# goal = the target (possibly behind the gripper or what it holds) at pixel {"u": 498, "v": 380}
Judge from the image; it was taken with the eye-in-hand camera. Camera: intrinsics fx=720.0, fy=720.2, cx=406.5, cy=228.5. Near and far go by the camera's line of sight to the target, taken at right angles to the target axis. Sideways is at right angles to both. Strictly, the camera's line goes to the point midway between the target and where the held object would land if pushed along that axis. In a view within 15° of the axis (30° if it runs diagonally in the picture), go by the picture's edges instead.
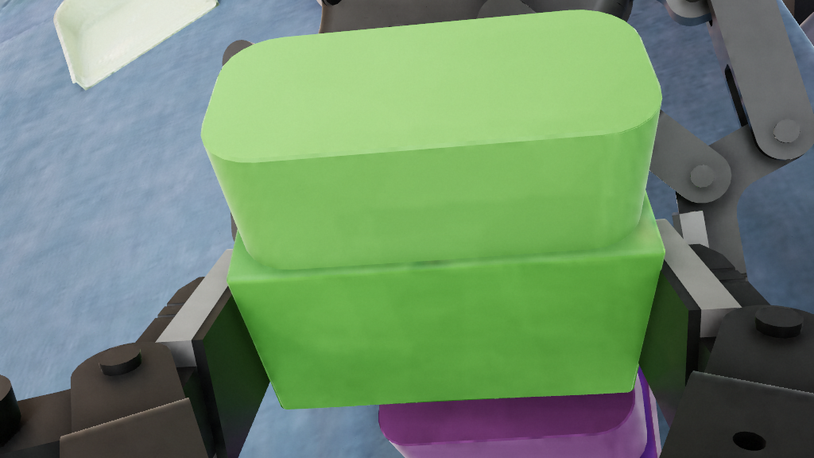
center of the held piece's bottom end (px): (448, 267)
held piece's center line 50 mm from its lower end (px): (428, 67)
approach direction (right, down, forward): [0.36, 0.61, 0.71]
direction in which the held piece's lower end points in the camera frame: [0.11, 0.68, 0.72]
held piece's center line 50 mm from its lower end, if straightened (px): (350, 92)
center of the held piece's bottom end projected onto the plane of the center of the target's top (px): (492, 346)
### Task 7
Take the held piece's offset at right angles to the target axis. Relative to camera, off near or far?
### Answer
Far
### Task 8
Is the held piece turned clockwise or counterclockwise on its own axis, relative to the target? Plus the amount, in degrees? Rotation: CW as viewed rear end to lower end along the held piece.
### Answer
counterclockwise, 6°
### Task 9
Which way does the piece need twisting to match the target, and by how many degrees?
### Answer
Clockwise, 6°
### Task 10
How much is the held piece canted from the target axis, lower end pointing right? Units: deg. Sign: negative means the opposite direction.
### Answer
-15
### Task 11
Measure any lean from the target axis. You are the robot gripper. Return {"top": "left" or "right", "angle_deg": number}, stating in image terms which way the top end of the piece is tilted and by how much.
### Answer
{"top": "right", "angle_deg": 15}
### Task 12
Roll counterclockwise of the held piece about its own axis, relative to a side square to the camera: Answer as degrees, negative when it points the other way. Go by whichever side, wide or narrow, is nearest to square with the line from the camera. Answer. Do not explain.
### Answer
-3
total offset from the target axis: 9.4 mm
